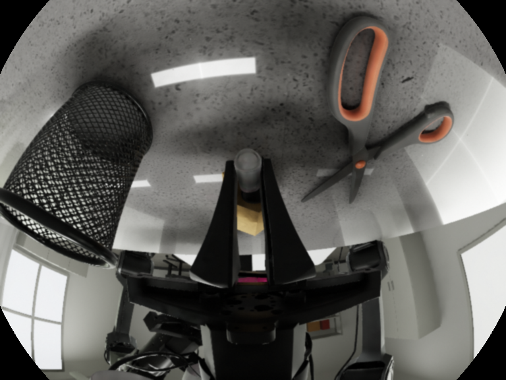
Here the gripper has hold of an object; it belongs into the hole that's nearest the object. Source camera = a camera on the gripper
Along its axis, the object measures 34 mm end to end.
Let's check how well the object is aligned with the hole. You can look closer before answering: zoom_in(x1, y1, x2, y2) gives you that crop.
zoom_in(200, 120, 310, 230)
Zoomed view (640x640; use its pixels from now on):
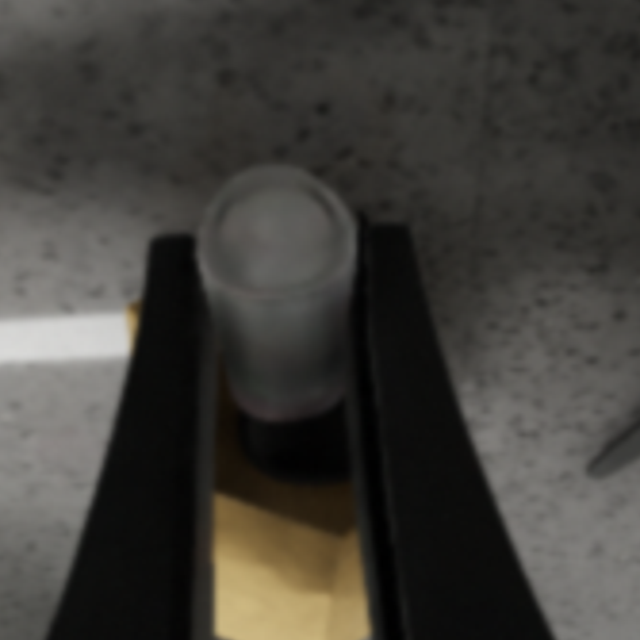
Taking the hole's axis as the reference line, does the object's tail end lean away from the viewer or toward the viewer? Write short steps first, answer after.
If it were straight, the object would be seen about 37° from end-on
It's seen about 23° from end-on
Its tail end leans 37 - 23 = 14° toward the viewer, so its leading end points away from the viewer
So: toward
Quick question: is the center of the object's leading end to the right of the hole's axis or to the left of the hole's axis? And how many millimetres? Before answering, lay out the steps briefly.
Leading end at [287, 367], hole at [317, 420]
Gap along the axis ≈ 7.9 mm
Pushed straight in, it lands at [285, 404]
Its miss has a component of 33.3 px to the left
Scale that way ≈ 7.77 px/mm
Offset = 33.3 / 7.77 = 4.3 mm
So: 4.3 mm left
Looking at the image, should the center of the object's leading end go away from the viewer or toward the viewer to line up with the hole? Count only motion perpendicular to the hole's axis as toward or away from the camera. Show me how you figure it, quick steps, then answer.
Leading end at [287, 367], hole at [317, 420]
Gap along the axis ≈ 7.9 mm
Pushed straight in, it lands at [285, 404]
Its miss has a component of 13.1 px away from the viewer
Scale that way ≈ 6.35 px/mm
Offset = 13.1 / 6.35 = 2.1 mm
So: toward
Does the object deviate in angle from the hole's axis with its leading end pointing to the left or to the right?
right
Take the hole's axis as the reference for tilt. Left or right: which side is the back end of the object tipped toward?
Left
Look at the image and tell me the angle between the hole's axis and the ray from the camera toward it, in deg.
35
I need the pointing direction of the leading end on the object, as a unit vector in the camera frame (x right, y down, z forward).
[0.02, 0.36, 0.93]
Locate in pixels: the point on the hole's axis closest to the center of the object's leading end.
[321, 384]
